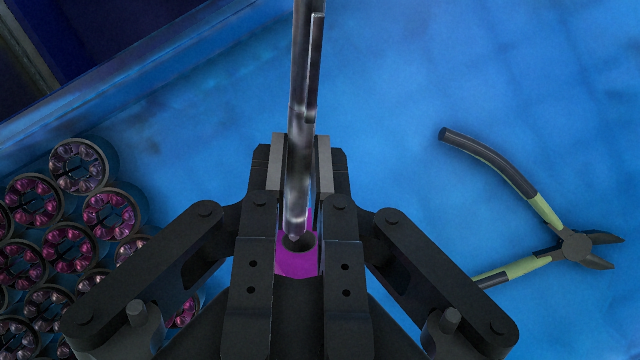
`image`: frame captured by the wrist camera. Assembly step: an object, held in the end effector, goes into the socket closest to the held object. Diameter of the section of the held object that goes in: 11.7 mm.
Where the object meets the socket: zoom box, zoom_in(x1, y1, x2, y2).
zoom_in(220, 160, 350, 290)
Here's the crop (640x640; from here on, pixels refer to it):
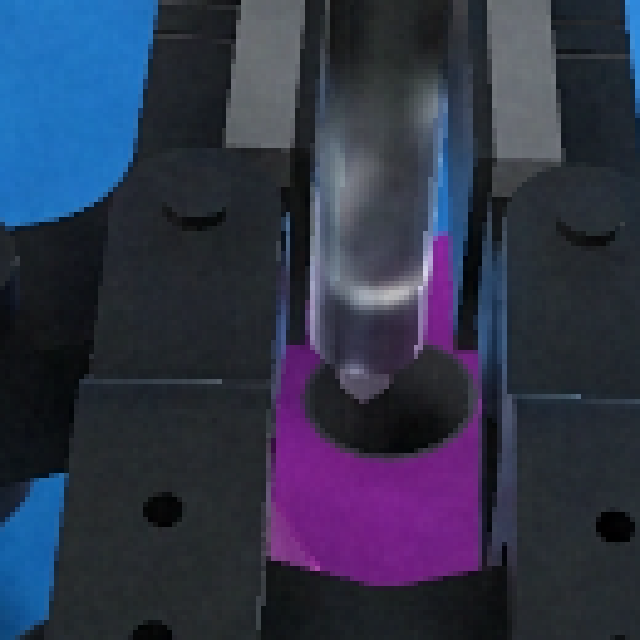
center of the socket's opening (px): (390, 396)
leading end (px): (362, 399)
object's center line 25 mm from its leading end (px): (374, 230)
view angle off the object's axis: 41°
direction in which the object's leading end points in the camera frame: [-0.08, 0.75, 0.66]
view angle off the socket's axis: 46°
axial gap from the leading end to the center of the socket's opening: 1.8 mm
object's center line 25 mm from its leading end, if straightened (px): (358, 216)
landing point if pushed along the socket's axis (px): (363, 411)
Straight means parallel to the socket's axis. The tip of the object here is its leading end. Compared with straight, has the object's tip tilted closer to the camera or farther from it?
Farther from the camera.
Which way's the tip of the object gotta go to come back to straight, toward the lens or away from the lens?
Toward
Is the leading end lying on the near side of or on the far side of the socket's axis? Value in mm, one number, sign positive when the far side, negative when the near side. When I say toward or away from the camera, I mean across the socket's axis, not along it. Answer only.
-2.1
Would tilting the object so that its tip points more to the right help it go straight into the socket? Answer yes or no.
yes
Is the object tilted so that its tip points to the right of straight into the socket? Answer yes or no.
no
